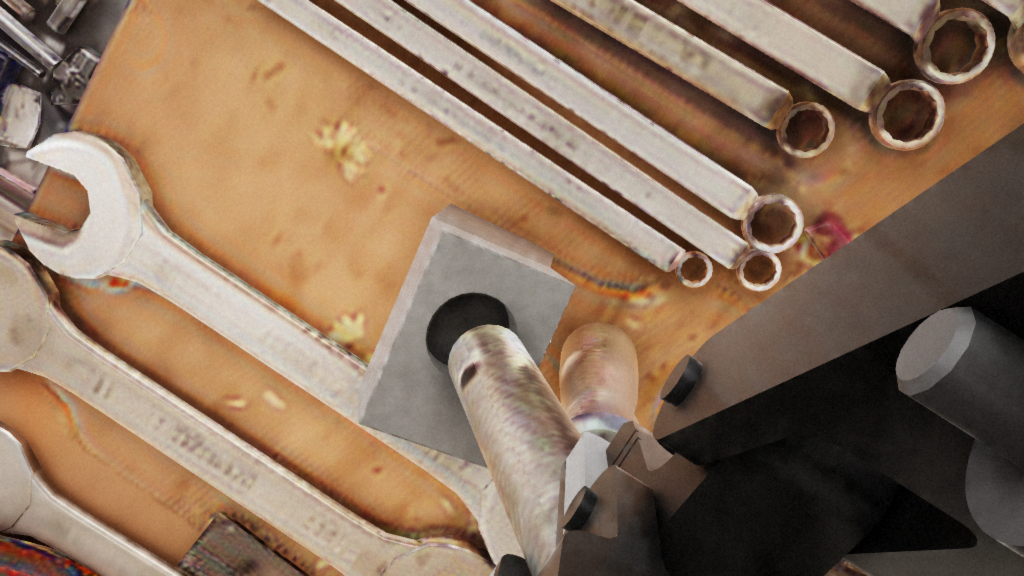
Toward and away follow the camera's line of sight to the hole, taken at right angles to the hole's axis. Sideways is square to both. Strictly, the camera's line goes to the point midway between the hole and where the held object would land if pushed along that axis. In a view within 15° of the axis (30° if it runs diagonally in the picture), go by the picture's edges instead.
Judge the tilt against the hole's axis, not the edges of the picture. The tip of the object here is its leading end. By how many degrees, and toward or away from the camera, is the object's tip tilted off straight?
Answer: 6 degrees, toward the camera.
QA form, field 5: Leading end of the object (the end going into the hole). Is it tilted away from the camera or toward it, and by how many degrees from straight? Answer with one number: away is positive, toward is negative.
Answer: -6°
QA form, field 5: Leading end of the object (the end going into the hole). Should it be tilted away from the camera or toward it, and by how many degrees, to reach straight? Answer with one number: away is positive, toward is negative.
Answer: 6°
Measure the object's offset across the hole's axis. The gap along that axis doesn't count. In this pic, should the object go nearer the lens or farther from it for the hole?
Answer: Nearer
